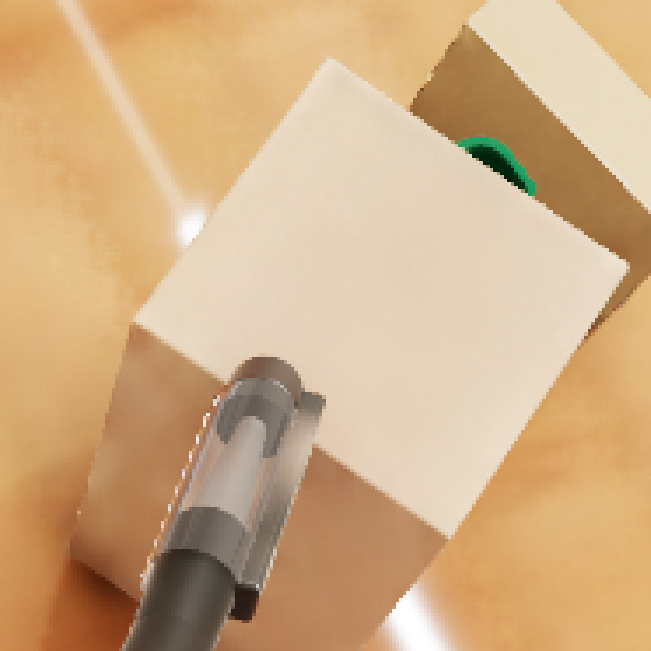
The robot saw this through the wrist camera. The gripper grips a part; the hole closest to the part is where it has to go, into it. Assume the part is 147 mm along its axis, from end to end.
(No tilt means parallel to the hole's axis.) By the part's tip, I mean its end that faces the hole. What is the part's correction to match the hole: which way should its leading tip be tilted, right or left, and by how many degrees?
Right, 11.8 degrees

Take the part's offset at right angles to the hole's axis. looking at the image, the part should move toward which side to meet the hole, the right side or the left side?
the left side

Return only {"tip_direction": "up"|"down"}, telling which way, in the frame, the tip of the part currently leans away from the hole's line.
{"tip_direction": "up"}

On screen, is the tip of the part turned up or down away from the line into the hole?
up

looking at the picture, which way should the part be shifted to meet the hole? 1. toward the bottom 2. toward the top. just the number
1

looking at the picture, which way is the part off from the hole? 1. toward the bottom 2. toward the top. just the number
2

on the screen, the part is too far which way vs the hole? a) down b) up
b
